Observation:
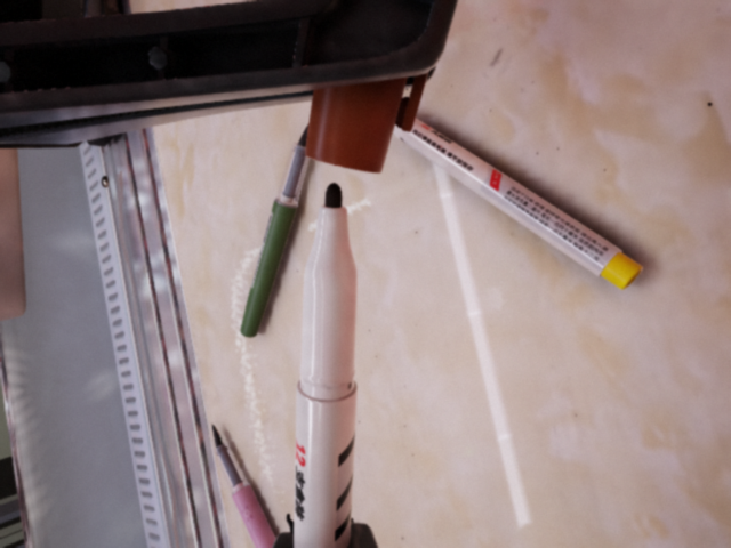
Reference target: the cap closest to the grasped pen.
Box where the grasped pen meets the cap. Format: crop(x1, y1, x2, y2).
crop(210, 140, 440, 370)
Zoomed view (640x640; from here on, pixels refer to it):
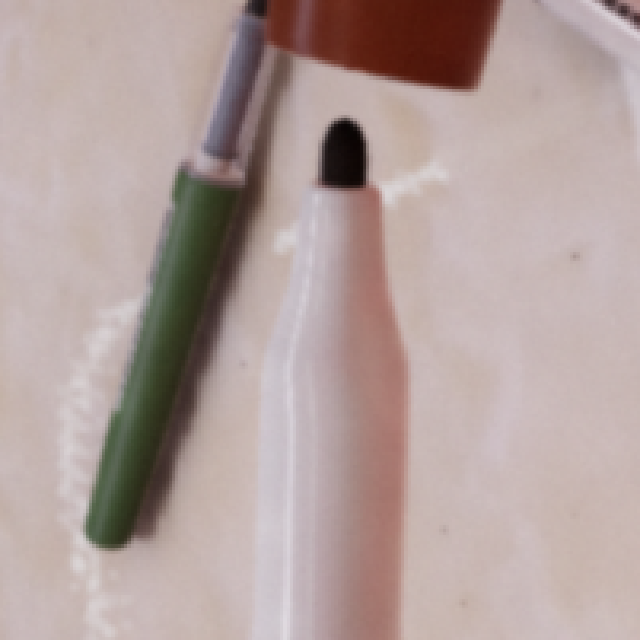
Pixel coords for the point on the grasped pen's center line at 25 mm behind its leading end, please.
(330, 561)
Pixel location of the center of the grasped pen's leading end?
(345, 117)
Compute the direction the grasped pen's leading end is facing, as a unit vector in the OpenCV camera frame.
[0.05, -0.95, -0.30]
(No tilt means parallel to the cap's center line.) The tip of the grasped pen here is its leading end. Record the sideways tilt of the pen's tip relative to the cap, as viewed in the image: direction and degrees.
Left, 10°
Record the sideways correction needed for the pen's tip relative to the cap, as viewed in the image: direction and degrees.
Right, 10°
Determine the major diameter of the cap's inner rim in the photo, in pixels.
193 px
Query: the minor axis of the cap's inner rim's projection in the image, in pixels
13 px
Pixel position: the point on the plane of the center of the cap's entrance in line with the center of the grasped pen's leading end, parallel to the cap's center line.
(357, 60)
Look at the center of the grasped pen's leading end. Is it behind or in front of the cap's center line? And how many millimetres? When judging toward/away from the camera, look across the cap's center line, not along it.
Can't tell exactly from this view: somewhere between 5.0 mm in front and 5.0 mm behind. A closer look or another angle would help.
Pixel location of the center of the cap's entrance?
(371, 67)
